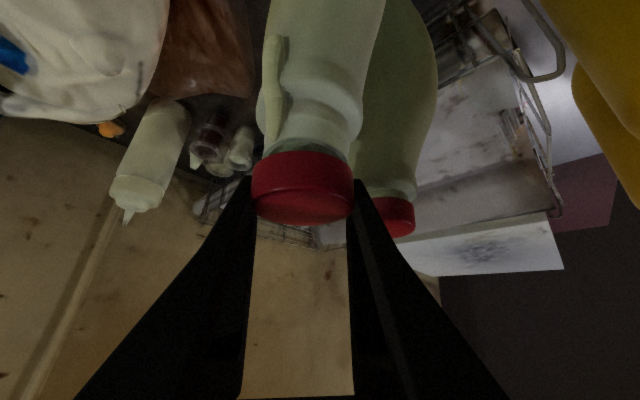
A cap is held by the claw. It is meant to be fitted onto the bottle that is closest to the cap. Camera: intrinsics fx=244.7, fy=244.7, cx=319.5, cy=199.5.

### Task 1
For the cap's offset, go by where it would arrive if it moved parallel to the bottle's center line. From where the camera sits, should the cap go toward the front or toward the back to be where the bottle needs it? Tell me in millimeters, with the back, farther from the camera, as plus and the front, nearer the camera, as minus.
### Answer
-1.8 mm
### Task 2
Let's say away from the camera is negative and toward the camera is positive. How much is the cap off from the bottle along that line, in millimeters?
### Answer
-1.8 mm
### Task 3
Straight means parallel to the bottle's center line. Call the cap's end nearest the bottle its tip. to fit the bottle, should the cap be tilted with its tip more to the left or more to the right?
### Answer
right
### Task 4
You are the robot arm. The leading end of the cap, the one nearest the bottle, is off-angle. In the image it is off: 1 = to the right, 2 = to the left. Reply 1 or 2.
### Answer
2
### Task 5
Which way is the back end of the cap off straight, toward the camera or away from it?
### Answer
Away from the camera, by 3°.
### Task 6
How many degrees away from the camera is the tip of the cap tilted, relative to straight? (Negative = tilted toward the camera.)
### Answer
-3°
